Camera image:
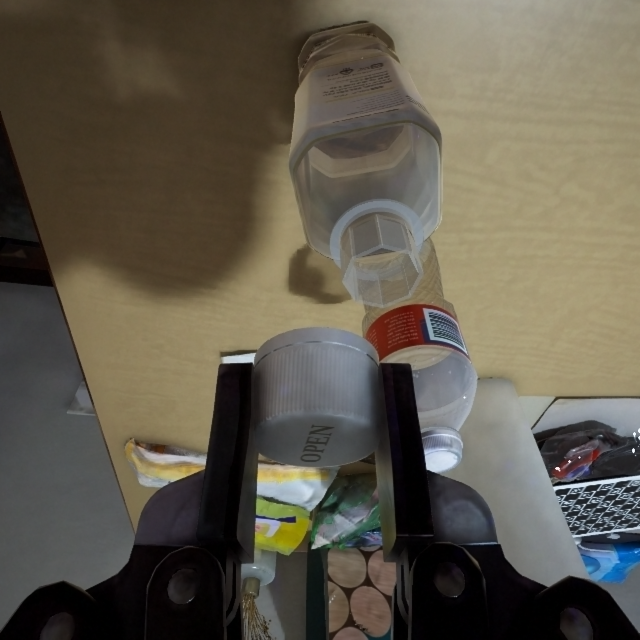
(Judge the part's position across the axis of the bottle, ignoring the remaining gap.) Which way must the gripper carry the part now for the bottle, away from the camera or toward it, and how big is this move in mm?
Away from the camera, 6.0 mm.

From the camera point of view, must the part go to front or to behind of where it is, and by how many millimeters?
To behind, 6.0 mm

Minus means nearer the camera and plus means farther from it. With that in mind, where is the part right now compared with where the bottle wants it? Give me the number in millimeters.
-6.0 mm

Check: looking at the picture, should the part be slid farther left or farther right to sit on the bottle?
Farther right

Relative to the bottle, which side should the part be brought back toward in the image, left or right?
Right

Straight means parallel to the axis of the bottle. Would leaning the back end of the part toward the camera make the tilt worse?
No
